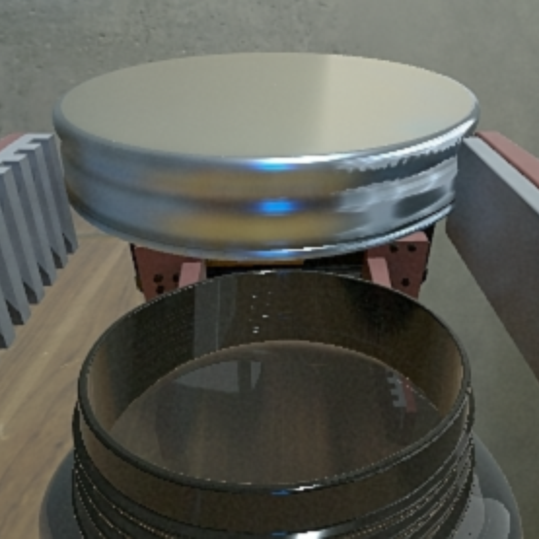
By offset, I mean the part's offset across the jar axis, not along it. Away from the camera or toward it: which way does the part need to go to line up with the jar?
toward
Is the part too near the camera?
No
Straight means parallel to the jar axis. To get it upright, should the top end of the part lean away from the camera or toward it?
away
